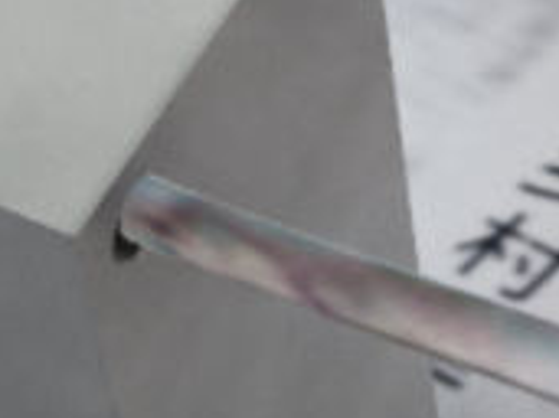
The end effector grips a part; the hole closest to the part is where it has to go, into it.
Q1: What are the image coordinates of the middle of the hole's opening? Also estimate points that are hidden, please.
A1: (134, 225)

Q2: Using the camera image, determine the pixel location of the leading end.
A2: (137, 207)

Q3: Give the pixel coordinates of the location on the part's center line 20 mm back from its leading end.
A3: (387, 298)

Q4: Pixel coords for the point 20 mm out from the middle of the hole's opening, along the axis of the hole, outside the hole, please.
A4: (382, 327)

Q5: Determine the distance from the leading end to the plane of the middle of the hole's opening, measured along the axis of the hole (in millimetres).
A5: 1.3

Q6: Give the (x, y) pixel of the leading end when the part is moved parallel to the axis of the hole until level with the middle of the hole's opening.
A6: (121, 200)

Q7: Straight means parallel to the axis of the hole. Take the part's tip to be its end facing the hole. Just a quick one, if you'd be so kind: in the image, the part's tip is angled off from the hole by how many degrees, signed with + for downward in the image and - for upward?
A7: +2°

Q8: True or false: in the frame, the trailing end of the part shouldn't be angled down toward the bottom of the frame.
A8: False

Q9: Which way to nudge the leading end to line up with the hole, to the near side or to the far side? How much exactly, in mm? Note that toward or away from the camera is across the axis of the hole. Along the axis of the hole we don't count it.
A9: 3.9 mm to the far side

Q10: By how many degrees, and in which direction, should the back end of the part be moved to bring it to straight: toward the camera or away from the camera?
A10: 3°, away from the camera

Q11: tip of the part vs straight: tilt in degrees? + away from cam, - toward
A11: +3°

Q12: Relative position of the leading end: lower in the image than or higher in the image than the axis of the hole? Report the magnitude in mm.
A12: 1.3 mm higher

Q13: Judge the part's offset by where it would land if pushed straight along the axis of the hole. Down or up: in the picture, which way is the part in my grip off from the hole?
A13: up
